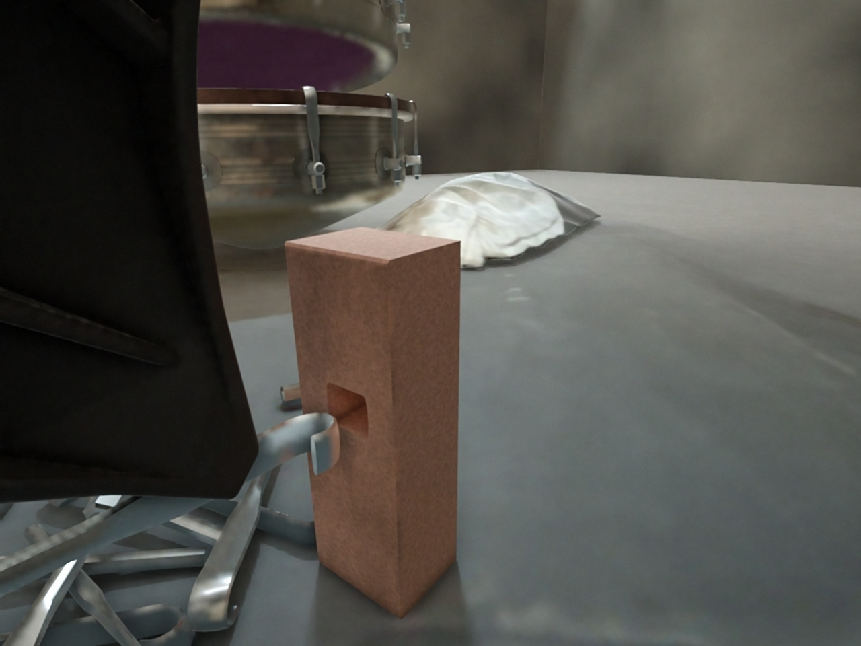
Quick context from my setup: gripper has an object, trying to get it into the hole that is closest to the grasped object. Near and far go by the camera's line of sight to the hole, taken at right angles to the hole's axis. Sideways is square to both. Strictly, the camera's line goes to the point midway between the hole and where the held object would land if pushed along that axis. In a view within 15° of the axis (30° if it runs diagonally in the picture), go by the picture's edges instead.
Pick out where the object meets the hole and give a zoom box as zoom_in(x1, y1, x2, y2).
zoom_in(80, 280, 420, 620)
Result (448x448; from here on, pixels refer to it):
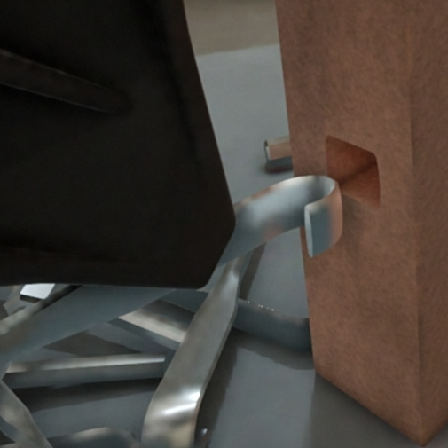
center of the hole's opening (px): x=352, y=171
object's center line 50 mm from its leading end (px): x=43, y=345
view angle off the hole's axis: 55 degrees
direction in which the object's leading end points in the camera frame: [0.66, -0.23, 0.72]
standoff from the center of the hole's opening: 5.5 mm
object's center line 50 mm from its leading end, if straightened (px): x=55, y=366
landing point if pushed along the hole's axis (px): x=356, y=188
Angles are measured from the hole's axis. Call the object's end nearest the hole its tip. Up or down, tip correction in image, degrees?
Up 4°
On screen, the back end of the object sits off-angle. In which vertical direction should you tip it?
Down
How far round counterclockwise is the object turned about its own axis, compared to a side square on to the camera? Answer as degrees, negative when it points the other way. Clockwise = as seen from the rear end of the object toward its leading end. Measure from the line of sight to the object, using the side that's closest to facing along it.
-35
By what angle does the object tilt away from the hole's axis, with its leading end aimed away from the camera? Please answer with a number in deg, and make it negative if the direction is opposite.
-2
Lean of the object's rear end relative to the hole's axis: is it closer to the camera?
no
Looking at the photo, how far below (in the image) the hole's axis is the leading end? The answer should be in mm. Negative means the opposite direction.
3.3
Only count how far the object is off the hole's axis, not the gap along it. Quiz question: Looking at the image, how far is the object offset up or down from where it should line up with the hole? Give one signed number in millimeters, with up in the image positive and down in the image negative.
-3.3 mm
